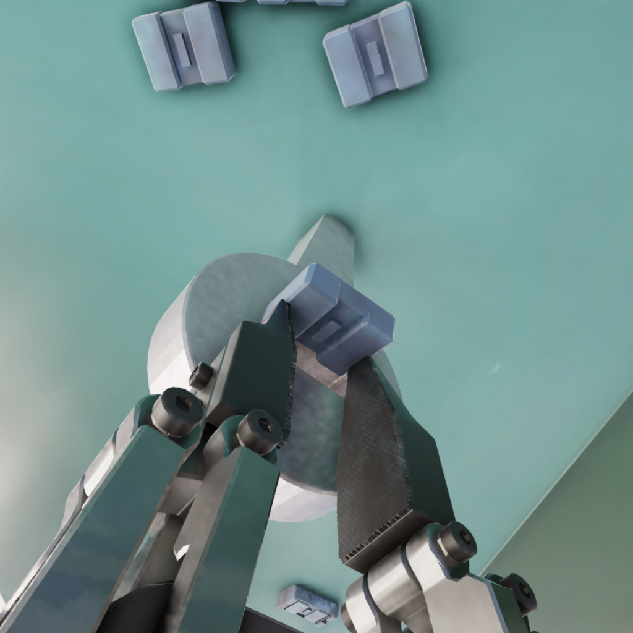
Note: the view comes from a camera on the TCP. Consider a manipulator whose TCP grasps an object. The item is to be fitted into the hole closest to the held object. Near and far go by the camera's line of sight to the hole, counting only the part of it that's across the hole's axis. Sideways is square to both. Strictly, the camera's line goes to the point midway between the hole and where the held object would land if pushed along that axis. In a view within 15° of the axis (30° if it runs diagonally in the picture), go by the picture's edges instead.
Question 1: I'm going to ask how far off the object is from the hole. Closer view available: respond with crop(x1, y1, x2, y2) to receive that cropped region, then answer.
crop(190, 240, 400, 450)
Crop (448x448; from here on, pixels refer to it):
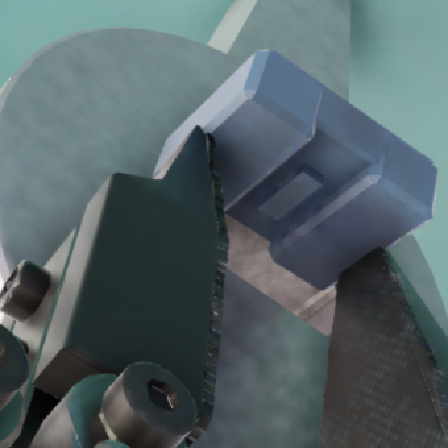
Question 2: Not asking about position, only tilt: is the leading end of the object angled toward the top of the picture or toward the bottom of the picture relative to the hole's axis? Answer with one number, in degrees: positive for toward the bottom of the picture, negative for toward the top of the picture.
-2
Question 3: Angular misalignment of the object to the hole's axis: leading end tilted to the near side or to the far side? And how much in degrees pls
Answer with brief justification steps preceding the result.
Leading end at [244, 216]
20 mm back along its center line: [332, 144]
If it were straight, that would be at [339, 133]
The difference has a component of 11.0 px to the near side
At about 4.02 px/mm, that's 11.0 / 4.02 = 2.7 mm
Its tail end leans asin(2.7 / 20) = 8° that way, so its leading end points to the far side
Final answer: far side, 8°
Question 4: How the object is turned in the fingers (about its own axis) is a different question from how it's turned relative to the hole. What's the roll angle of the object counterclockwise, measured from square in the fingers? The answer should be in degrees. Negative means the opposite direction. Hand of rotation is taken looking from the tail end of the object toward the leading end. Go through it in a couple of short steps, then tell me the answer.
Across its leading end, its midline runs from [155, 159] to [328, 270]
Square in the fingers, that would run from [156, 159] to [328, 270]
So it's rolled about 1° counterclockwise
Final answer: 1
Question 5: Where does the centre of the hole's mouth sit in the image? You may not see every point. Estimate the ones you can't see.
[252, 254]
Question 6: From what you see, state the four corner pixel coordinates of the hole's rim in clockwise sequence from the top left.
[173, 170], [338, 286], [330, 339], [156, 219]
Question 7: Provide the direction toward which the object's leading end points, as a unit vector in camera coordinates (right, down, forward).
[-0.57, 0.48, 0.67]
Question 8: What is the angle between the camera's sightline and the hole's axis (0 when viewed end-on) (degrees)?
52°
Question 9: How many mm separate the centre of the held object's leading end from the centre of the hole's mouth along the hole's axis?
3.0 mm
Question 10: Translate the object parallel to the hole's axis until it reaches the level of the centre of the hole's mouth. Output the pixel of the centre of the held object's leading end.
[231, 228]
